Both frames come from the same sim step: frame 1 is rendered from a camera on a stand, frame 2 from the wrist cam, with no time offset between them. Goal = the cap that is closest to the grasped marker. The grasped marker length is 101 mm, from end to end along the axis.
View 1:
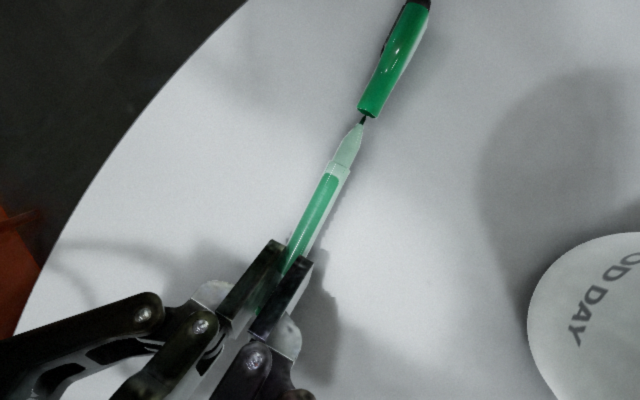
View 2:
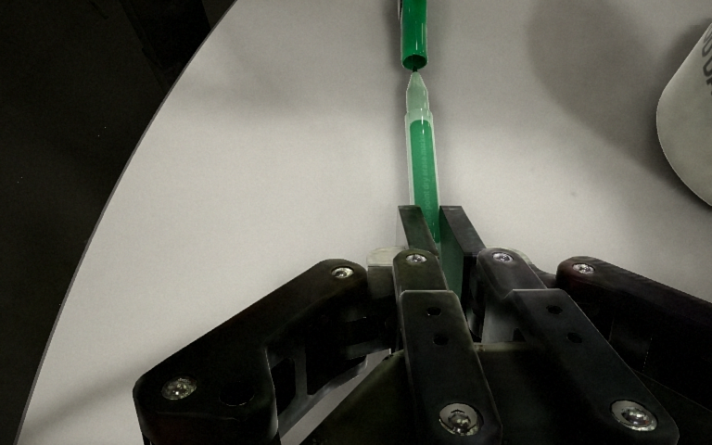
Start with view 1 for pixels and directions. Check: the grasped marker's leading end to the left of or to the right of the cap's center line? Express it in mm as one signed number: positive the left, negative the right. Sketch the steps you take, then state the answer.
Leading end at (366, 114), cap at (366, 113)
Gap along the axis ≈ 0.3 mm
Pushed straight in, it lands at (366, 113)
Its miss has a component of 0.4 px to the right
Scale that way ≈ 2.31 px/mm
Offset = 0.4 / 2.31 = 0.2 mm
Final answer: -0.2

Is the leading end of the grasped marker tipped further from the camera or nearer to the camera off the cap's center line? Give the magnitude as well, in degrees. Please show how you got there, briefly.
If it were straight, the grasped marker would be seen about 80° from end-on
It's seen about 76° from end-on
Its back end leans 80 - 76 = 4° nearer to the camera, so its leading end points further from the camera
Final answer: further, 4 deg

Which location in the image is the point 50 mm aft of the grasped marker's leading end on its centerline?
(314, 216)

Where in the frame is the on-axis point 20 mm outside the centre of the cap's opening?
(344, 154)

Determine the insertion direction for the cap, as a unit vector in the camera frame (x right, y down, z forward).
[0.45, -0.89, -0.12]

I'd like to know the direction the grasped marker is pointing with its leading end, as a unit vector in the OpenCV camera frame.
[0.45, -0.89, -0.06]

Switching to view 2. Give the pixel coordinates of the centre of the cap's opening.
(414, 62)

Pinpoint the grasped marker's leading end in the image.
(414, 64)

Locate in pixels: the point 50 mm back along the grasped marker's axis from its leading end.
(423, 174)

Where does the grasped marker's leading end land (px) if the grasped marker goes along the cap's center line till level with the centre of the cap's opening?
(414, 63)

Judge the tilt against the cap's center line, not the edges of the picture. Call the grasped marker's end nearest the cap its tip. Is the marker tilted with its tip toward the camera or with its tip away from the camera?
It's tilted 3° with its tip away from the camera.

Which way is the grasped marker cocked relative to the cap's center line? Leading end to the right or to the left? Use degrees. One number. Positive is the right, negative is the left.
-1
